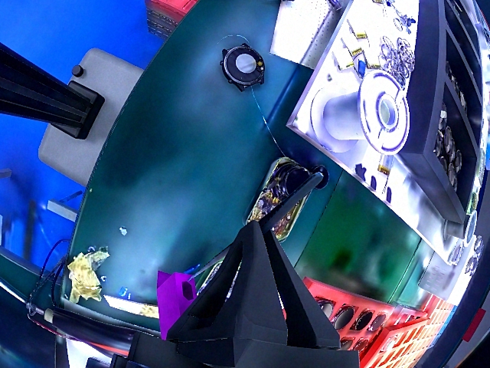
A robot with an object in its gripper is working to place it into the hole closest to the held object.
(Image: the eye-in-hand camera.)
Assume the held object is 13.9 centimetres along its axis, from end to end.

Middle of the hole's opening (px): [187, 290]
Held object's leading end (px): [191, 287]
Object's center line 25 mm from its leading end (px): [206, 275]
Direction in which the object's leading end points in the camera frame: [-0.60, 0.66, 0.45]
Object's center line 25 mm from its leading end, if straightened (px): [207, 275]
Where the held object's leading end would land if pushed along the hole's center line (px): [188, 289]
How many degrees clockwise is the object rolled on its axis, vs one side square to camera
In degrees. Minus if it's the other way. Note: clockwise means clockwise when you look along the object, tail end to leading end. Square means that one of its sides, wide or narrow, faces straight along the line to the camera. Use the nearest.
+10
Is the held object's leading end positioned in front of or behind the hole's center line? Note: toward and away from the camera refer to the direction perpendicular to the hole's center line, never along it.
Behind
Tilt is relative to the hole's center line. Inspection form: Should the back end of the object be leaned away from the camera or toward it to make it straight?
The back end should be leaned 2° away from the camera.
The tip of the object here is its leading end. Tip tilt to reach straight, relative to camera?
2° toward the camera.
